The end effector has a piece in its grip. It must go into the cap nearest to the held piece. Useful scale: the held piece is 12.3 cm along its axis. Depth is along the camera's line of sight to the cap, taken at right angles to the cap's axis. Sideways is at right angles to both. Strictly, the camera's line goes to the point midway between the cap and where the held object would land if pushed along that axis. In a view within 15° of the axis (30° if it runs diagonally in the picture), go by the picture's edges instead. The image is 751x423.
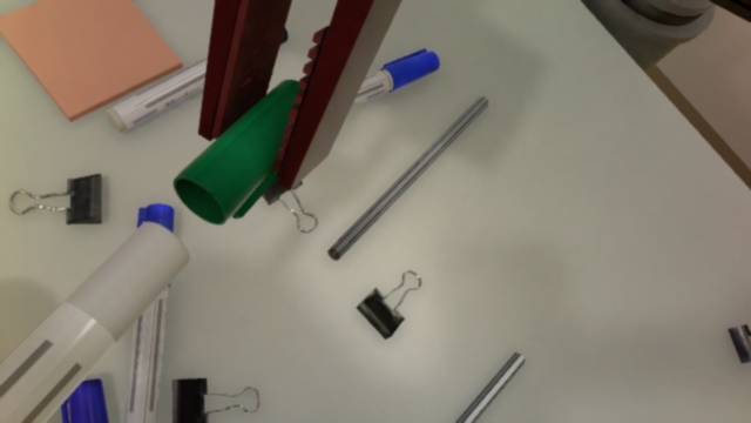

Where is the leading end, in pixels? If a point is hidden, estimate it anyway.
(167, 241)
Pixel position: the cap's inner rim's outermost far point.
(191, 209)
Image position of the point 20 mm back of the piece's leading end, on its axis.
(103, 308)
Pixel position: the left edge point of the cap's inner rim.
(176, 180)
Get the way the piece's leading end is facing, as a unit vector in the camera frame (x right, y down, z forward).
[0.47, -0.67, 0.57]
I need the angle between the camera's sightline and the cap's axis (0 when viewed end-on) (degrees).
66
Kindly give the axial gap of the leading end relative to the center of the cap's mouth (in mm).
13.2
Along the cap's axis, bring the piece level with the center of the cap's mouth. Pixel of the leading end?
(205, 202)
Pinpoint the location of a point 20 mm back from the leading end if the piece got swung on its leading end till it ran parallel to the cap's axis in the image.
(102, 309)
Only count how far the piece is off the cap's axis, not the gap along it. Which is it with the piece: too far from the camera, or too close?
Too close to the camera, 1.7 mm.
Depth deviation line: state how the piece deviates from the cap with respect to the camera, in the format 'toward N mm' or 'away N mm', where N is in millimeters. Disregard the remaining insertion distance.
toward 1.7 mm
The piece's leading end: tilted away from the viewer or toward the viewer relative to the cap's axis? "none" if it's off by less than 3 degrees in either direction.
none
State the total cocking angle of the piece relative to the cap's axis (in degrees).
1
